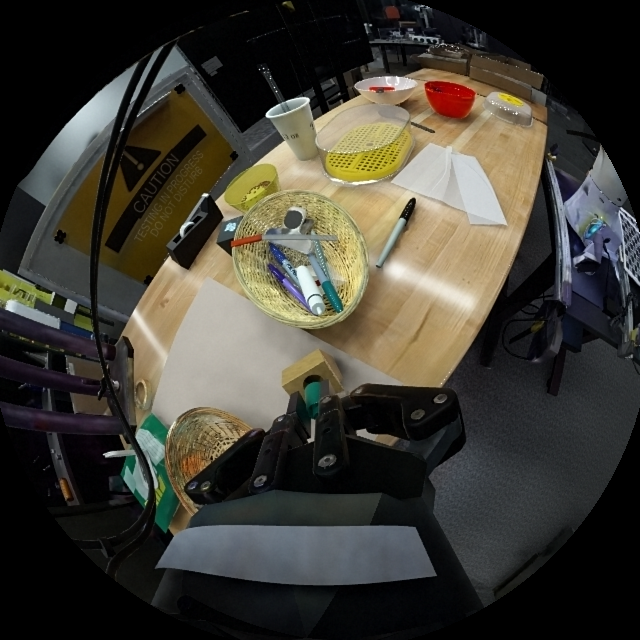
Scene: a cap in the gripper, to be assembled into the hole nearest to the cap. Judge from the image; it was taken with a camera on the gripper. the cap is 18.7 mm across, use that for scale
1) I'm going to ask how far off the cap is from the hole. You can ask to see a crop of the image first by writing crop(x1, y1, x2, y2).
crop(250, 340, 350, 440)
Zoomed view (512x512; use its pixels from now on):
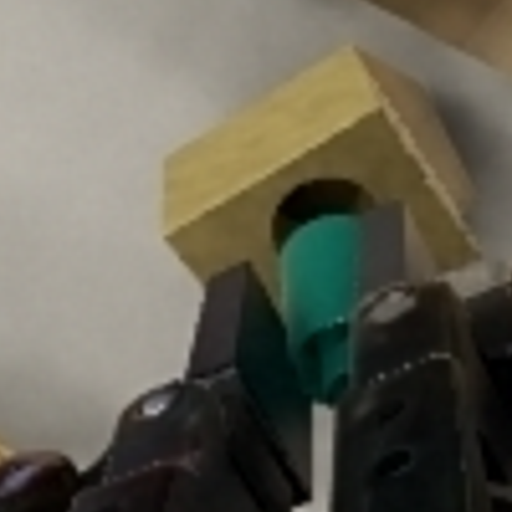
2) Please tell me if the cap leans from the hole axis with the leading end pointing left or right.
right
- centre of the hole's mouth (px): (327, 228)
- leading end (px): (336, 265)
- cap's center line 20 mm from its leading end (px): (345, 329)
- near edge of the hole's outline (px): (313, 179)
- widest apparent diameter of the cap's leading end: 114 px
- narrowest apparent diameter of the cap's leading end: 98 px
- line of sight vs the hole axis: 28 degrees
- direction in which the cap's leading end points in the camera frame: [-0.08, -0.19, 0.98]
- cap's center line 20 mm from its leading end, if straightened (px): (354, 328)
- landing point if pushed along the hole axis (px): (327, 230)
